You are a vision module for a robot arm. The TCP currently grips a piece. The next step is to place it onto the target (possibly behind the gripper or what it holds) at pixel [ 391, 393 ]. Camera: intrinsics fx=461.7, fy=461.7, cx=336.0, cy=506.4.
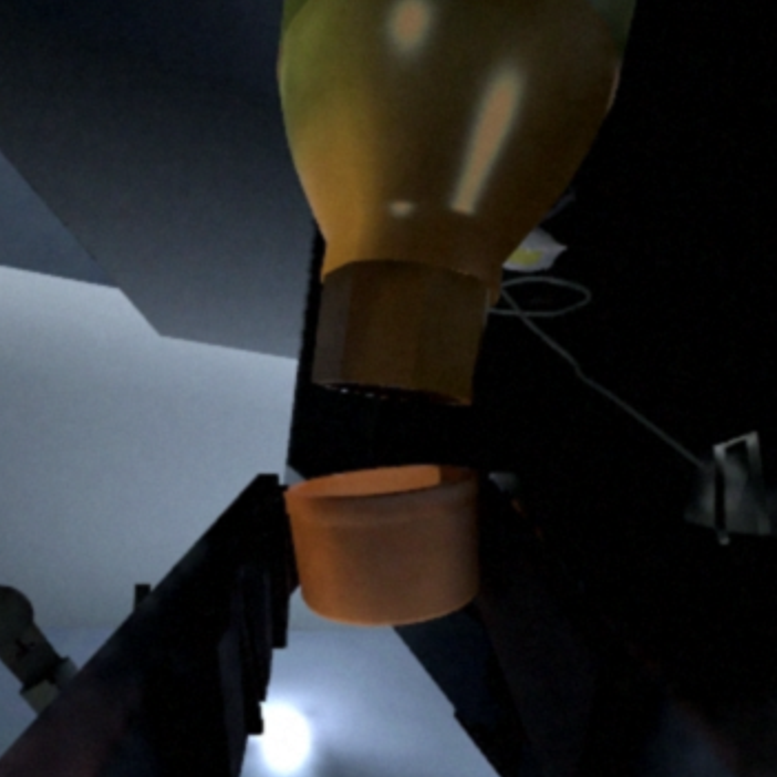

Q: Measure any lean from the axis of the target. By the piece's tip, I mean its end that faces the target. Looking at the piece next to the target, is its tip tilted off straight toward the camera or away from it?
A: Its tip is tilted off toward the camera.
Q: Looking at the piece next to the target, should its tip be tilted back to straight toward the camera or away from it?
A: Its tip should be tilted back away from the camera.
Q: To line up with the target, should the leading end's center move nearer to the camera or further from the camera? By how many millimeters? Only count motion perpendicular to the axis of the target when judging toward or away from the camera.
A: Can't tell exactly from this view: probably between 17.0 mm nearer and 4.0 mm further. I'd look again from closer, or from another side.
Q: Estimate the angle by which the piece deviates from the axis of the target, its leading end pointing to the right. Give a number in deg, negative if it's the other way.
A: -14.4
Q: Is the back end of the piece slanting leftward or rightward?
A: It slants rightward.
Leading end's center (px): x=378, y=479
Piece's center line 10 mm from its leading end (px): x=383, y=538
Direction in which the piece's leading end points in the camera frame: [-0.11, -0.98, -0.19]
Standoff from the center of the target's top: 13.8 mm
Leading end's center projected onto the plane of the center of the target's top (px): x=391, y=393
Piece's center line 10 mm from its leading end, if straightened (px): x=368, y=538
